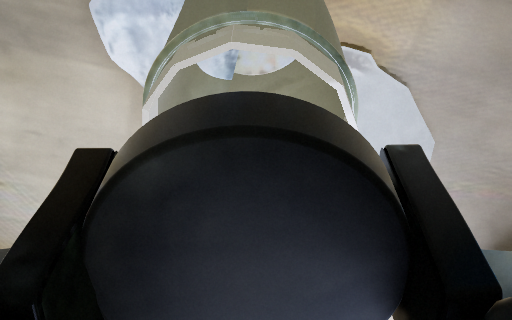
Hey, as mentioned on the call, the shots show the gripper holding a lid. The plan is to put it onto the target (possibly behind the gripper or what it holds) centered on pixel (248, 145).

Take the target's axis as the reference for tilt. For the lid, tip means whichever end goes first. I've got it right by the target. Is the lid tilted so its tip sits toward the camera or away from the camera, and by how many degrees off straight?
Tip away from the camera, 5.8°
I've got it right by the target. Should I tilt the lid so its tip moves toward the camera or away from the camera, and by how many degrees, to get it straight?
Tip toward the camera, 5.8°
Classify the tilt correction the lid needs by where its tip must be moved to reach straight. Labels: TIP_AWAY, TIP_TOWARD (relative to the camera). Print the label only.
TIP_TOWARD
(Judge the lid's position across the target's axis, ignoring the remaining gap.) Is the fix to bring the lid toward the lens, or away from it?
Toward the lens, 3.3 mm.
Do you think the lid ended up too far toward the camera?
No
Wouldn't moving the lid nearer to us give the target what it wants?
Yes
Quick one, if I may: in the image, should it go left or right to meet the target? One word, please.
left
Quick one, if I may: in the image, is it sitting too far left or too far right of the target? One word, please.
right
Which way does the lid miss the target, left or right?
right
